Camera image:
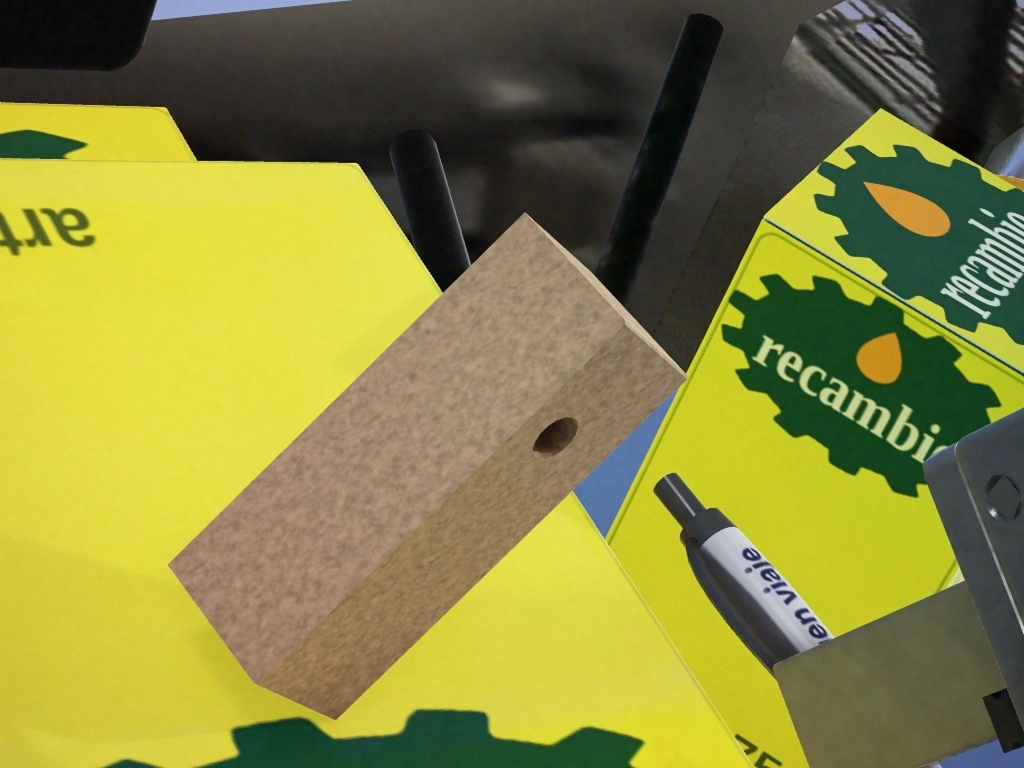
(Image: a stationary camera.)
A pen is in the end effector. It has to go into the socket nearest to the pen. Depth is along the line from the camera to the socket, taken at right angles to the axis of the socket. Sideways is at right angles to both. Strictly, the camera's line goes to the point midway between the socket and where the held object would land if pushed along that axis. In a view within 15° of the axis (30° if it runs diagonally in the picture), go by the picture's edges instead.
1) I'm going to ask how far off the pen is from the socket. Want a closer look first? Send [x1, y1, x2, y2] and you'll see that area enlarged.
[480, 300, 840, 660]
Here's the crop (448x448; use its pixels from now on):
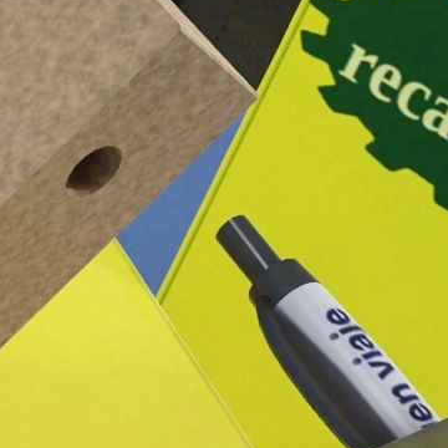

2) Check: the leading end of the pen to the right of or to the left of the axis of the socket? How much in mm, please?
right, 8.9 mm

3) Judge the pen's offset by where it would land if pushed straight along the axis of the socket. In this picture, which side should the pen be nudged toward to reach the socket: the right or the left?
It should be nudged toward the left.

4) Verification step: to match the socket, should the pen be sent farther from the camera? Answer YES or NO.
NO

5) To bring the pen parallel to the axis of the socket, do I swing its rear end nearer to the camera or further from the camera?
nearer

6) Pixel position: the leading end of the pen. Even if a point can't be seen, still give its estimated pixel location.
(231, 228)

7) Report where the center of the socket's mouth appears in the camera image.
(93, 171)

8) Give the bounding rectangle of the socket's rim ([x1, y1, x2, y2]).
[65, 146, 122, 197]

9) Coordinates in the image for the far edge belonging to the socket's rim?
(105, 184)

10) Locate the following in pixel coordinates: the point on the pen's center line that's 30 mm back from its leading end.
(361, 387)

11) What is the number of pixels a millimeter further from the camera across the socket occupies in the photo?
3.7

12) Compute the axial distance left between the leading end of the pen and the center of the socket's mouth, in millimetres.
17.5 mm

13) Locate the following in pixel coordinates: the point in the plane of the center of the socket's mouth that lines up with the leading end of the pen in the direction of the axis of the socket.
(156, 145)

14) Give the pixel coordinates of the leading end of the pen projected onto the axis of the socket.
(167, 256)
